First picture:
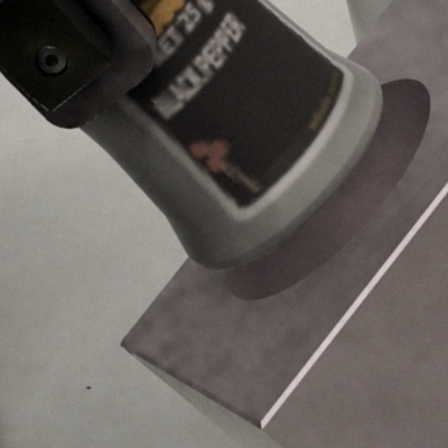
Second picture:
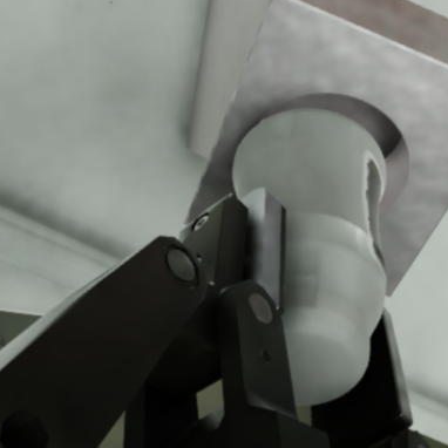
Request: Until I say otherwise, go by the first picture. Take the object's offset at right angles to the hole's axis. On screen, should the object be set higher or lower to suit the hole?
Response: higher
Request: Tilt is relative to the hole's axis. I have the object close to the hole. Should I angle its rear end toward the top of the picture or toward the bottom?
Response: Bottom
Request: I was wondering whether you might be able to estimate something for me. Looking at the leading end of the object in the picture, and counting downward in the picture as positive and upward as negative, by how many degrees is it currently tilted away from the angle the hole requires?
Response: +2°
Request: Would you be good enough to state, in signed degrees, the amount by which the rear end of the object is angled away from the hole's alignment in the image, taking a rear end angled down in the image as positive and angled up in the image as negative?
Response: -2°
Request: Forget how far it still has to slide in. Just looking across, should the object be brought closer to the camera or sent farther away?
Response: closer
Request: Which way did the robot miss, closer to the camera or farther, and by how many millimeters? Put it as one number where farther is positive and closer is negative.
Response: +4.5 mm
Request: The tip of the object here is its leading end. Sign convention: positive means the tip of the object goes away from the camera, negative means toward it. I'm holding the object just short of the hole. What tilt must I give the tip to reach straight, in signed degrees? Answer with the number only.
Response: -3
